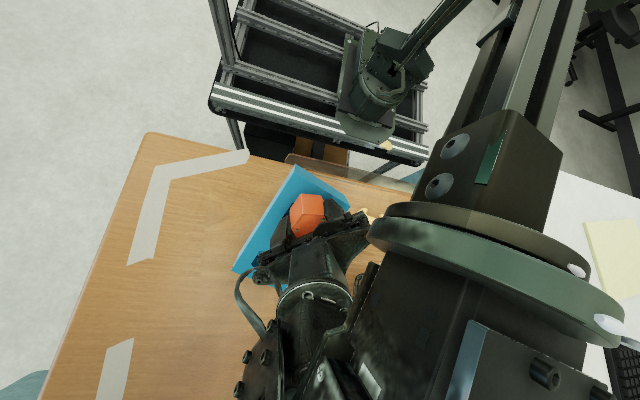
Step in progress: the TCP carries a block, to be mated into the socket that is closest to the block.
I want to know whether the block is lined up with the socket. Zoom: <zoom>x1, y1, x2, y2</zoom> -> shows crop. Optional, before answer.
<zoom>260, 140, 380, 260</zoom>
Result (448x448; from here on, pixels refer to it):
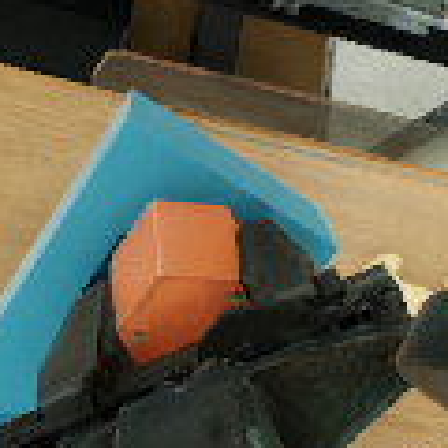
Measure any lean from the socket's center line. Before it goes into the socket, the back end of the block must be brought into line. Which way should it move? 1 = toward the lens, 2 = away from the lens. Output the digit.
1
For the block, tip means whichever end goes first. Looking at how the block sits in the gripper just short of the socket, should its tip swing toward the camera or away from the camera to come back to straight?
Its tip should swing 6° away from the camera.
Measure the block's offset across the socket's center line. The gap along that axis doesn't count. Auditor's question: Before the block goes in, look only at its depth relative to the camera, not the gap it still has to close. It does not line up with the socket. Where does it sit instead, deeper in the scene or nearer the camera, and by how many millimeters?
Nearer the camera, 15.3 mm
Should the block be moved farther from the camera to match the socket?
Yes
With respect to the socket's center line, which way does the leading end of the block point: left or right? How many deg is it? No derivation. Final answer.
Left, 3°
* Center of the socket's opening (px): x=156, y=296
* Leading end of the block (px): x=184, y=258
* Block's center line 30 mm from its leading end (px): x=194, y=318
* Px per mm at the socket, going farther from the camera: 2.8
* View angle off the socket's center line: 29°
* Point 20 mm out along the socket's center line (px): x=156, y=330
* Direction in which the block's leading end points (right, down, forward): [-0.13, -0.49, 0.86]
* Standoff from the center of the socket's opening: 4.8 mm
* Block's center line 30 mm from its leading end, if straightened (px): x=189, y=309
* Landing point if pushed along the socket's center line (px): x=184, y=252
